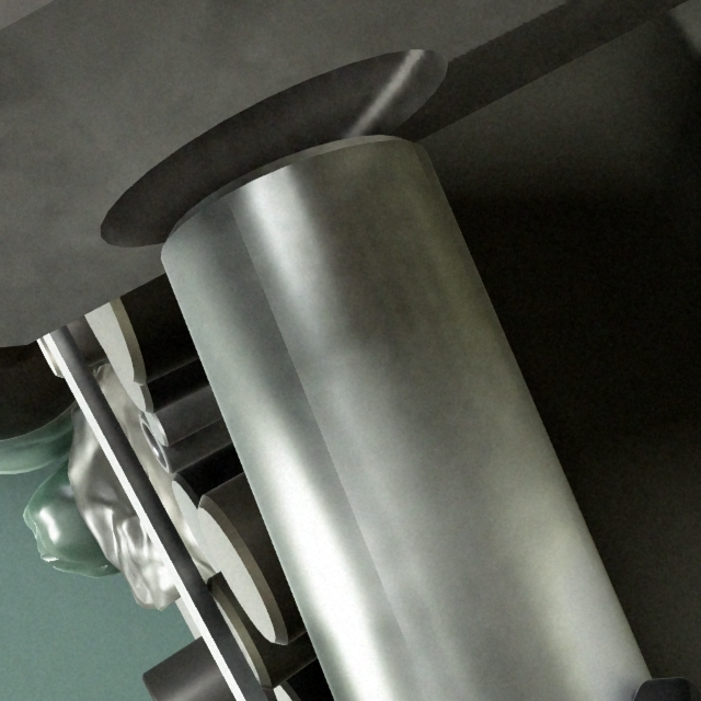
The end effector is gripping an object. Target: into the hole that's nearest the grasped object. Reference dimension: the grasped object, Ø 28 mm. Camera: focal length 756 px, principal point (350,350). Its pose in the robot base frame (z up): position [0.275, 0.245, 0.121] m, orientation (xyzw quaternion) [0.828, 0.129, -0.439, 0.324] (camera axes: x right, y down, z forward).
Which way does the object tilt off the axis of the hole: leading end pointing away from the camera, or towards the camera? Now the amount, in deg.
Away, 6 degrees
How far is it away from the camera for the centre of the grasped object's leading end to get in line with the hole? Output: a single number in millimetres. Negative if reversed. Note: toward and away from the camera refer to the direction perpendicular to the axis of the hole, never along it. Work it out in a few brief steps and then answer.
Leading end at (292,201), hole at (278,159)
Gap along the axis ≈ 1.9 mm
Pushed straight in, it lands at (283,184)
Its miss has a component of 24.0 px away from the camera
Scale that way ≈ 2.4 px/mm
Offset = 24.0 / 2.4 = 10.0 mm
Answer: -10.0
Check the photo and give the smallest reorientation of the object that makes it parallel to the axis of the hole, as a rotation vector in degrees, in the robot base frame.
[5, 5, -4]
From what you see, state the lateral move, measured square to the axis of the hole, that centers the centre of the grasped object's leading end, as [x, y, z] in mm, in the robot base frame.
[6.7, 6.4, 3.7]
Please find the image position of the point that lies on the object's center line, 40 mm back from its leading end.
(447,580)
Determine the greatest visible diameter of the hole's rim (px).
385 px
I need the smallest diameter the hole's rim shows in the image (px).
96 px
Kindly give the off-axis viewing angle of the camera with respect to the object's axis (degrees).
74 degrees
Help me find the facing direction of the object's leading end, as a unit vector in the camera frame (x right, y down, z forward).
[-0.38, -0.92, 0.08]
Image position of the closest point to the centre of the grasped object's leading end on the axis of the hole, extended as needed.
(288,179)
